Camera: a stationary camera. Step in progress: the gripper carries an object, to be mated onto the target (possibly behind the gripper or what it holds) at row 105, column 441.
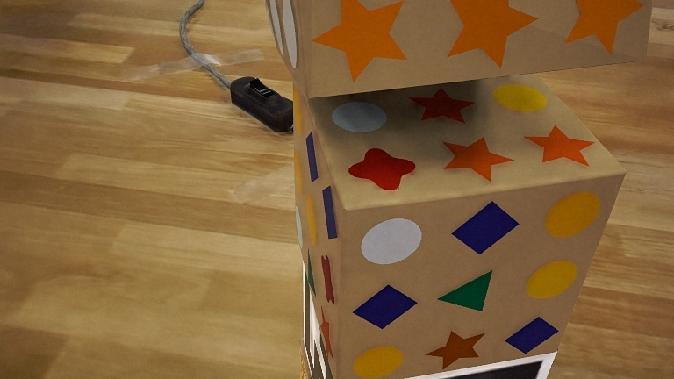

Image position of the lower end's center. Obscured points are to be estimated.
(429, 54)
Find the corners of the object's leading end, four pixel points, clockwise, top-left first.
(271, 49), (504, 25), (655, 61), (307, 102)
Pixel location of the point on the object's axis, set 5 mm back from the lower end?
(429, 28)
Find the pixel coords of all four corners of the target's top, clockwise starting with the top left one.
(290, 55), (507, 37), (632, 169), (343, 207)
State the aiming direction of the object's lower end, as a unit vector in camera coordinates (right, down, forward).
[0.07, 0.93, 0.36]
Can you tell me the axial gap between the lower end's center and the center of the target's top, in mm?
14.8 mm
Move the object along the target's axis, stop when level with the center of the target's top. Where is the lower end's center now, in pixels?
(421, 118)
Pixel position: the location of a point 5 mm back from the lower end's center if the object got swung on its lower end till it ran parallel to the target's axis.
(433, 30)
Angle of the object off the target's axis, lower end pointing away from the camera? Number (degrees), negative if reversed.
-17
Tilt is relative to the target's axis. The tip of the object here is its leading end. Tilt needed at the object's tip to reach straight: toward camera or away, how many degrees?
Away, 17°
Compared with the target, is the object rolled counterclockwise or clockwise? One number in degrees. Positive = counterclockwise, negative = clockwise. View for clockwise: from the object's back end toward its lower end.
-1
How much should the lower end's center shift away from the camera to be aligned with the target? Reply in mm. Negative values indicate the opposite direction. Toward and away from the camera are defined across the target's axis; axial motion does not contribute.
6.1
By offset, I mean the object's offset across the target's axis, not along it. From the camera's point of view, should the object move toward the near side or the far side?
Toward the far side.
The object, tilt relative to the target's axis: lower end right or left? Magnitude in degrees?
Right, 9°
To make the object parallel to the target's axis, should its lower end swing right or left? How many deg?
Left, 9°
